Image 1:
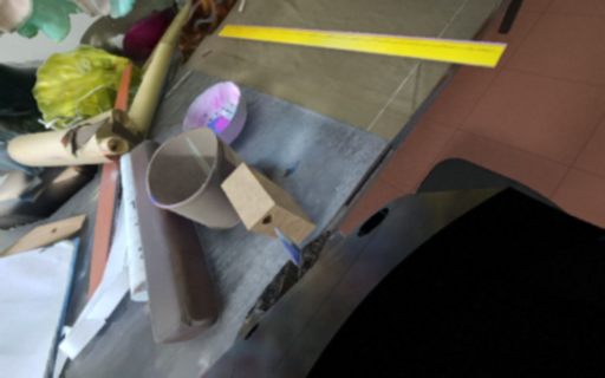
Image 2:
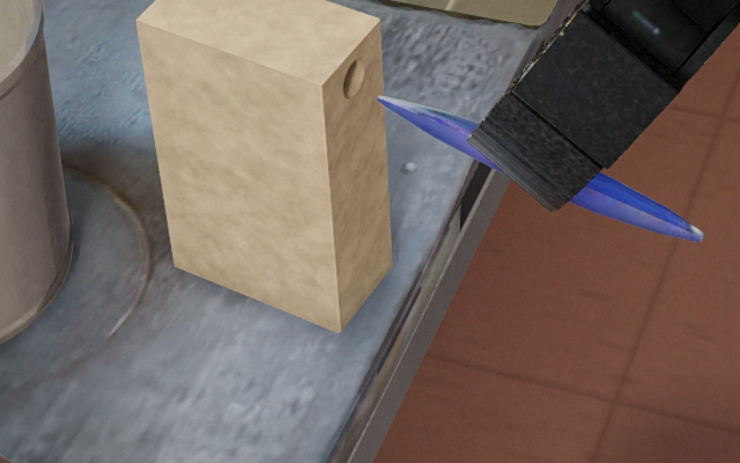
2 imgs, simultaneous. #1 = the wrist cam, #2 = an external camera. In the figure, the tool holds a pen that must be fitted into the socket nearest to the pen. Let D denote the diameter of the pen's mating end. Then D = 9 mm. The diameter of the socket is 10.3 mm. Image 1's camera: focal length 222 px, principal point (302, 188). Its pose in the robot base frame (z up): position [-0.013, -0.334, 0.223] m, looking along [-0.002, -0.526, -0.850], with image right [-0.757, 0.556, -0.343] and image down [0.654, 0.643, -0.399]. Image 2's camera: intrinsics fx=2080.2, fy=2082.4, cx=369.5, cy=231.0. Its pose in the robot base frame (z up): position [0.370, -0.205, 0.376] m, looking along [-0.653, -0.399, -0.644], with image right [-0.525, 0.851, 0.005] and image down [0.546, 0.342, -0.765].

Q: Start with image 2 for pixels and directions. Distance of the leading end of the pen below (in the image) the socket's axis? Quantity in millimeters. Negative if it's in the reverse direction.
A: 2.5
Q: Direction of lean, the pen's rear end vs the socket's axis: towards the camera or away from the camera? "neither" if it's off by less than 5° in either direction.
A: away
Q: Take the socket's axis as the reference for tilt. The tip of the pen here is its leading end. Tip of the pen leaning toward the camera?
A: Yes
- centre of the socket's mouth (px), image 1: (268, 219)
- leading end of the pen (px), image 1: (274, 227)
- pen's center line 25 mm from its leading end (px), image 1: (295, 252)
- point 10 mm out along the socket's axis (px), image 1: (275, 228)
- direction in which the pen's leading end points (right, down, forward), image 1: [-0.64, -0.64, 0.42]
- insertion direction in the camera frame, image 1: [-0.57, -0.63, 0.53]
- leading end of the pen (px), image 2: (377, 97)
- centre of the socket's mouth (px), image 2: (353, 78)
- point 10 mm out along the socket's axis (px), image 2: (389, 91)
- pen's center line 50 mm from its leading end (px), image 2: (563, 177)
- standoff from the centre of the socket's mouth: 6.9 mm
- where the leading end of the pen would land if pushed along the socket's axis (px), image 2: (353, 89)
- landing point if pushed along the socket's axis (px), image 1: (270, 220)
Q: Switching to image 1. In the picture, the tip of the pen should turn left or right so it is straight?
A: right
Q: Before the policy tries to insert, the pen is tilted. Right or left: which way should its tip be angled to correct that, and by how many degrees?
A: Right, 4 degrees
